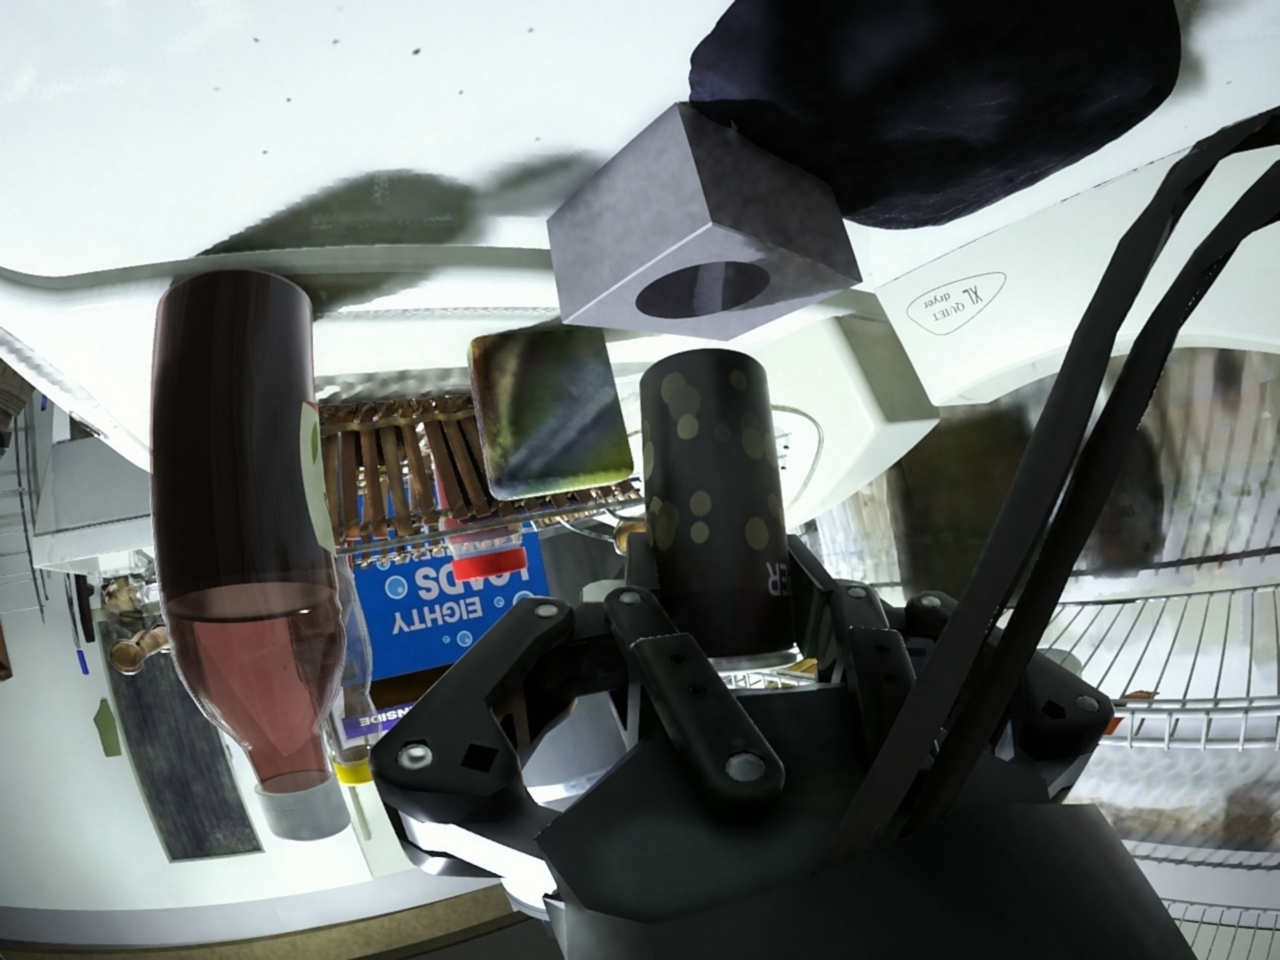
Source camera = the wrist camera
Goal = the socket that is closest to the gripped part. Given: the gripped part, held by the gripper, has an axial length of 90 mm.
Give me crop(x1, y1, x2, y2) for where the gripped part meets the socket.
crop(330, 30, 1060, 760)
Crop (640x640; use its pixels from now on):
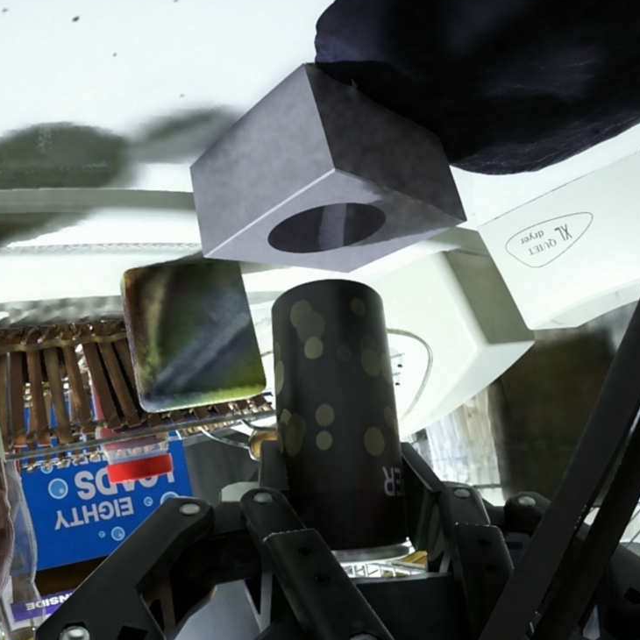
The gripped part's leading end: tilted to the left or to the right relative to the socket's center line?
Right
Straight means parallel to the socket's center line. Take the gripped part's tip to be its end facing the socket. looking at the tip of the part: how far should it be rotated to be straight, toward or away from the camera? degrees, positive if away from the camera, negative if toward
-13°
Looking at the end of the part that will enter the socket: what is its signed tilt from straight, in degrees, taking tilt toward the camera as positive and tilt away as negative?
-13°
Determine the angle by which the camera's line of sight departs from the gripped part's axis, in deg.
64°
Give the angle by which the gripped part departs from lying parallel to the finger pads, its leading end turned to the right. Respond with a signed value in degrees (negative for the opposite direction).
-4
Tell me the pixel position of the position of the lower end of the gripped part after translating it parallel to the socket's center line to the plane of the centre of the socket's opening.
[310, 234]
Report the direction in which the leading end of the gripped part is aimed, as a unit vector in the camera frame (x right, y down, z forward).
[-0.06, -0.96, 0.28]
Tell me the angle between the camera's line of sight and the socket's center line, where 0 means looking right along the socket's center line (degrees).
68°
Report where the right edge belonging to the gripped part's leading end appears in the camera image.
[380, 295]
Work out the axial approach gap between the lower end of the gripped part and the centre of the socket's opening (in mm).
28 mm
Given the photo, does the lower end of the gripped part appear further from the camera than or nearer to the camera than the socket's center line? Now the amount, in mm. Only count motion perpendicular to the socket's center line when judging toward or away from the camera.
0 mm
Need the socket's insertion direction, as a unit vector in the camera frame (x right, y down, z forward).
[-0.19, -0.98, 0.07]
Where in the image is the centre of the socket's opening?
[327, 230]
